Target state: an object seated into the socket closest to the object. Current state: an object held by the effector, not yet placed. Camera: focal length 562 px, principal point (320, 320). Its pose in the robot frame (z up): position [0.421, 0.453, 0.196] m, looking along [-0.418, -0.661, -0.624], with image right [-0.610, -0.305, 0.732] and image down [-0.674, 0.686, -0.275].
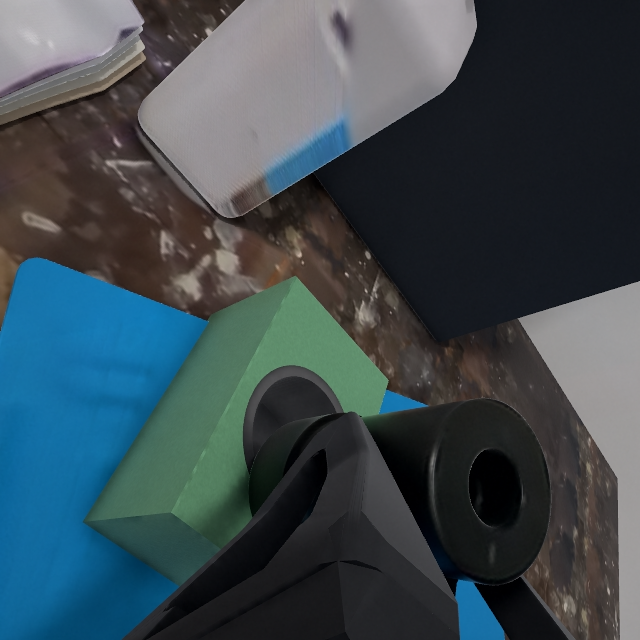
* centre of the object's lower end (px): (306, 486)
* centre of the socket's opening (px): (301, 440)
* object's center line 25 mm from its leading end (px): (350, 486)
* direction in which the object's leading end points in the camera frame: [-0.54, 0.23, 0.81]
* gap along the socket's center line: 6 mm
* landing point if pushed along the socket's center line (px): (293, 487)
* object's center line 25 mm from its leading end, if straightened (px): (365, 478)
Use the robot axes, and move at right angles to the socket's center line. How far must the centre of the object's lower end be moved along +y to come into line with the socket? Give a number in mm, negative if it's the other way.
-16
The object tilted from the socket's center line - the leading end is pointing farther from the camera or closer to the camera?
farther
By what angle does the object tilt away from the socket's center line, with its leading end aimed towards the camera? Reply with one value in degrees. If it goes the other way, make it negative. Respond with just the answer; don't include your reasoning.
-15.3
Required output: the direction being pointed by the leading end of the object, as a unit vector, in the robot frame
[-0.16, -0.21, -0.96]
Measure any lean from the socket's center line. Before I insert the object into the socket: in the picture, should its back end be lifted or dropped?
Lifted
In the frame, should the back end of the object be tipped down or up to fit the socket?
up
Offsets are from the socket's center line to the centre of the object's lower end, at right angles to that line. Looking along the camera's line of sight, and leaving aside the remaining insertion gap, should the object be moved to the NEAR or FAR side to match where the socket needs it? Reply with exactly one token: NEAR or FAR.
FAR
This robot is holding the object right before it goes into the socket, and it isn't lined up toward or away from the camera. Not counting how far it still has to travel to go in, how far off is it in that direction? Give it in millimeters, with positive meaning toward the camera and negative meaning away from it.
+7 mm
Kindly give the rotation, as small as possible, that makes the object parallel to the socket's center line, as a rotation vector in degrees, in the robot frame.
[12, -10, 0]
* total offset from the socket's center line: 17 mm
